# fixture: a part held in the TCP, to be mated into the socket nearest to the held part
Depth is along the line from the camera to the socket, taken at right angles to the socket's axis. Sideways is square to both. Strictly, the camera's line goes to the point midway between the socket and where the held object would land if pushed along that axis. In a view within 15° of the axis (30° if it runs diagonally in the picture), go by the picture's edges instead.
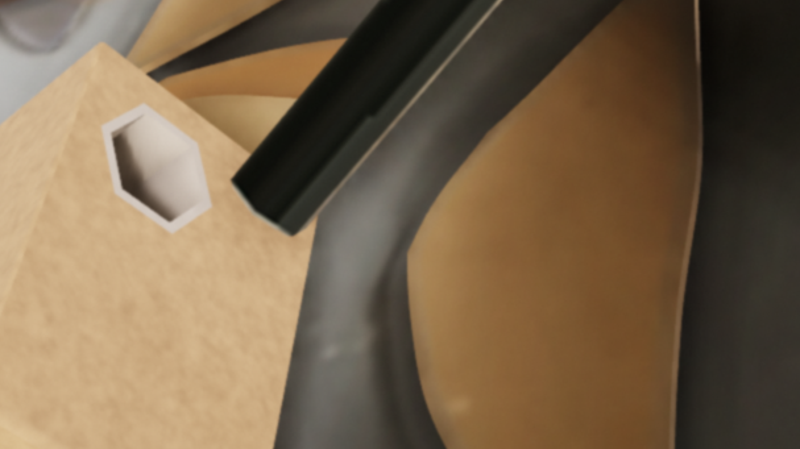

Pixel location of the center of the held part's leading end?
x=264, y=209
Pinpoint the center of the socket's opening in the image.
x=157, y=167
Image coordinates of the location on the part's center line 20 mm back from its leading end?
x=400, y=48
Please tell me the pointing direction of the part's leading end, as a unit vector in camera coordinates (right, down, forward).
[-0.63, 0.73, 0.26]
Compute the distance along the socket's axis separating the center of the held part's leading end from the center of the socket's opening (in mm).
11.8 mm
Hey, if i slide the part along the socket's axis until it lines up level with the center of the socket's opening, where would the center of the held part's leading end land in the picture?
x=185, y=260
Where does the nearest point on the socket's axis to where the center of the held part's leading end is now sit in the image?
x=234, y=112
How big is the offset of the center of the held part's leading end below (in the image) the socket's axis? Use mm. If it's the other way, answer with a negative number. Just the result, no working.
+9.2
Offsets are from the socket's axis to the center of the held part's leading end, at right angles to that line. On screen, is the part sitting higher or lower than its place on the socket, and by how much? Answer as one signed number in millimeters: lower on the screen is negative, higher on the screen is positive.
-9.2 mm
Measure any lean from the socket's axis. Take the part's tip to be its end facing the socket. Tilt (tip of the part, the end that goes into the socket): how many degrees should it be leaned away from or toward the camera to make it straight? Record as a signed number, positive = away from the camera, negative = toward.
20°
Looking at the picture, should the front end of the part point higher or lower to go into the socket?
higher
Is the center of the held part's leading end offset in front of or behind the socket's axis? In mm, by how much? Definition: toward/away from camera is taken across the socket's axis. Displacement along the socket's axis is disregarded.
In front, 4.7 mm
